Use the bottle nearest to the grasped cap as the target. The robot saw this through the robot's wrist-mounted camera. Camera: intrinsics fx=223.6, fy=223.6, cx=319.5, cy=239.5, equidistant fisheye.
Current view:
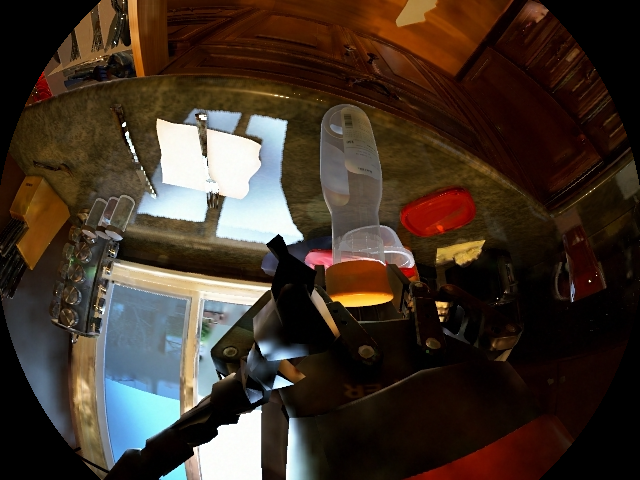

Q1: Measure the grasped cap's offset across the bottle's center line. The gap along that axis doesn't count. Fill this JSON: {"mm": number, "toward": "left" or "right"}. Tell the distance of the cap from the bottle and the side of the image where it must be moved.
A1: {"mm": 2.6, "toward": "right"}
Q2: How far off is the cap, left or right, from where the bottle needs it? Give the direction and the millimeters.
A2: 2.6 mm left
